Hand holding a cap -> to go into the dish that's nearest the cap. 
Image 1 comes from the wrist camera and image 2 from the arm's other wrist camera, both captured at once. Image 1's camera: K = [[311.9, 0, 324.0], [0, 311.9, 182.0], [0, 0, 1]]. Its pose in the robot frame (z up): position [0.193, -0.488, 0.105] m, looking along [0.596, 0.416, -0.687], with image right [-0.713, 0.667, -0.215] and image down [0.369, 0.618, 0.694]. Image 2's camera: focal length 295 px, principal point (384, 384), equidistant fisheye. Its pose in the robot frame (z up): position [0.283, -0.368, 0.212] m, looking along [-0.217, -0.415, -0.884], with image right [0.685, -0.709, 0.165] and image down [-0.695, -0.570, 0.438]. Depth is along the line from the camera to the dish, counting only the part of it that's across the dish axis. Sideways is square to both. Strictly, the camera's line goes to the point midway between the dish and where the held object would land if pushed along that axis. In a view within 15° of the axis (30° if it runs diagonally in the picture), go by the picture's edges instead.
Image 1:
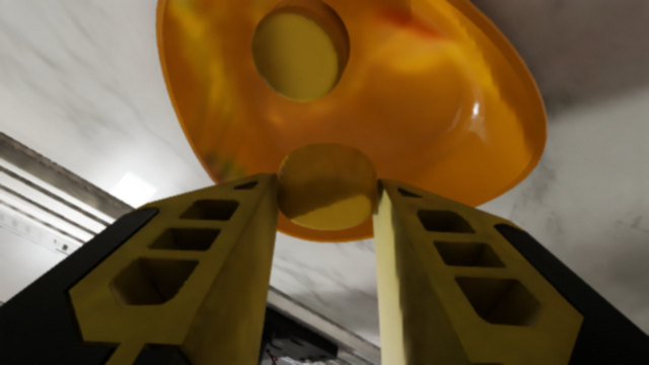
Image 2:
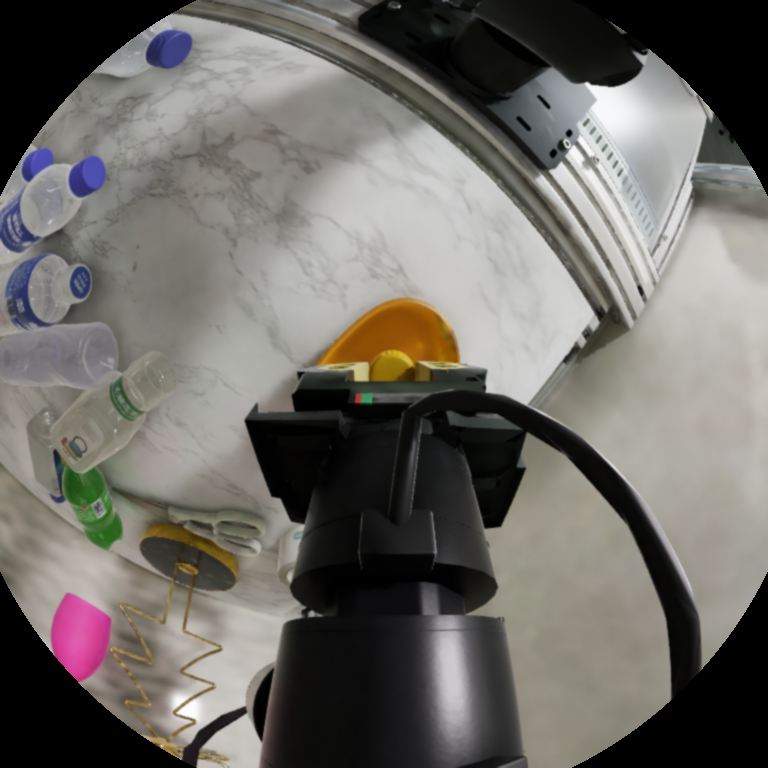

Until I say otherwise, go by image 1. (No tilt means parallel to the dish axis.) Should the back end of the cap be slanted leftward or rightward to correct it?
It should be slanted leftward.
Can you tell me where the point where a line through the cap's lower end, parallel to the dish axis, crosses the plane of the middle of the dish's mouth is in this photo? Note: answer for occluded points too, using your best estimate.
(331, 163)
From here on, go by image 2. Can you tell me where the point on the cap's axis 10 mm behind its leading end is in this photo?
(391, 376)
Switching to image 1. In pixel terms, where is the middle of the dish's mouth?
(330, 142)
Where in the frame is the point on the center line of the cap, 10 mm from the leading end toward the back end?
(326, 202)
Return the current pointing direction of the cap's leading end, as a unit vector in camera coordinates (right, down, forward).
[0.04, -0.81, 0.59]
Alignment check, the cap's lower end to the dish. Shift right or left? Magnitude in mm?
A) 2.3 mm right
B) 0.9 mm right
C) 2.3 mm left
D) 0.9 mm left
C
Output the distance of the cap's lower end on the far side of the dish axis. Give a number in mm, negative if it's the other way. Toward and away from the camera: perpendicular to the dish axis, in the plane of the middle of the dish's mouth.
+8.1
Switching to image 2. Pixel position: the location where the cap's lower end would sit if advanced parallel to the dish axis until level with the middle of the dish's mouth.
(390, 368)
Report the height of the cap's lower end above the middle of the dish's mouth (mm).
6.0 mm
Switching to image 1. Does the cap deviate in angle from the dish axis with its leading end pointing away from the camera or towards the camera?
towards
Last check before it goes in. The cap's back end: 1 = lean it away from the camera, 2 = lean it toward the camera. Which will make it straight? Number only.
2
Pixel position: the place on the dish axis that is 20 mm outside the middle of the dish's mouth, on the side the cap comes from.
(315, 188)
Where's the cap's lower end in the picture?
(327, 175)
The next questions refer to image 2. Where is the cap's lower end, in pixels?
(391, 372)
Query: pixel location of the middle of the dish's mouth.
(391, 379)
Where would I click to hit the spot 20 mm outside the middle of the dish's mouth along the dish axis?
(397, 393)
